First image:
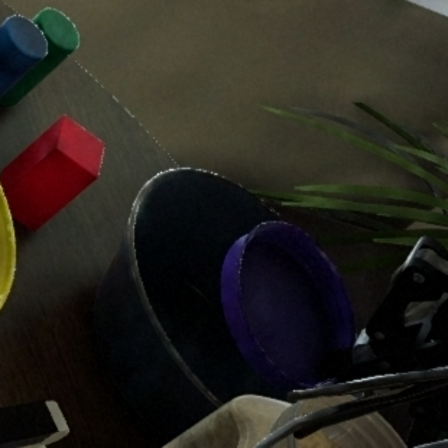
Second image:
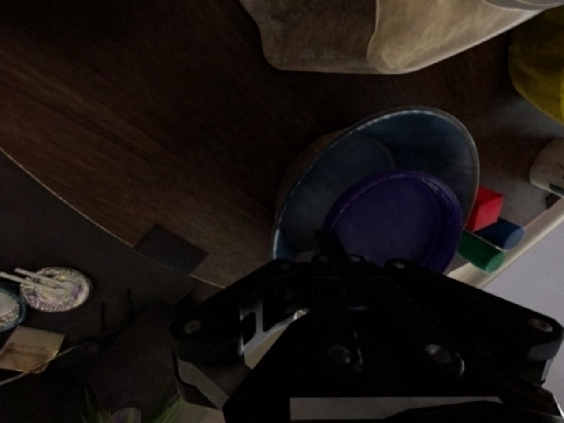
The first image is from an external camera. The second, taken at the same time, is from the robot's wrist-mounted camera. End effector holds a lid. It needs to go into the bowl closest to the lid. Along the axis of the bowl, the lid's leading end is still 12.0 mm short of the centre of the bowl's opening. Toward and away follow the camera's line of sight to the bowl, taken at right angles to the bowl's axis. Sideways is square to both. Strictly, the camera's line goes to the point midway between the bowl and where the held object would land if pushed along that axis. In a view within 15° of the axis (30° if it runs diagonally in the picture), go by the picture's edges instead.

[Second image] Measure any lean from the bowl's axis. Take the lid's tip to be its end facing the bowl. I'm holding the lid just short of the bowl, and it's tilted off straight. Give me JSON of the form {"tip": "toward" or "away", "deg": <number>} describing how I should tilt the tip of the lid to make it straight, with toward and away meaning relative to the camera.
{"tip": "toward", "deg": 12}
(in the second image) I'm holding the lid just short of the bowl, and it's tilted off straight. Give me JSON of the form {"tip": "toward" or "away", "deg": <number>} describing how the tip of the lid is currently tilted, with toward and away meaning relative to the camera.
{"tip": "away", "deg": 12}
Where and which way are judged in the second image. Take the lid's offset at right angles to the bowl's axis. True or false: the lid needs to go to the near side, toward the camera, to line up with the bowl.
False
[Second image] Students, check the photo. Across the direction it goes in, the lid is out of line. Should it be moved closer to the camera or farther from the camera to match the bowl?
Farther
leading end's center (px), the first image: [276, 313]
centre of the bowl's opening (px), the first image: [250, 304]
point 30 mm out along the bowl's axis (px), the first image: [287, 276]
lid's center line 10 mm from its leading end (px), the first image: [290, 307]
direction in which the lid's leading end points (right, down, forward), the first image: [-0.68, 0.33, 0.65]
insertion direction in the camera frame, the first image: [-0.62, 0.52, 0.58]
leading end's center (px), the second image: [381, 236]
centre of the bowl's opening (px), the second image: [381, 232]
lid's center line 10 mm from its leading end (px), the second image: [390, 242]
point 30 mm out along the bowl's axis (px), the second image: [411, 256]
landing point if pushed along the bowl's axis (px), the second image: [370, 227]
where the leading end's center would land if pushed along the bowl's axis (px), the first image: [261, 324]
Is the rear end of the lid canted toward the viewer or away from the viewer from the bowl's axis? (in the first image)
toward
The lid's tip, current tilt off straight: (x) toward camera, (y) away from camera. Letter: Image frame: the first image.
y
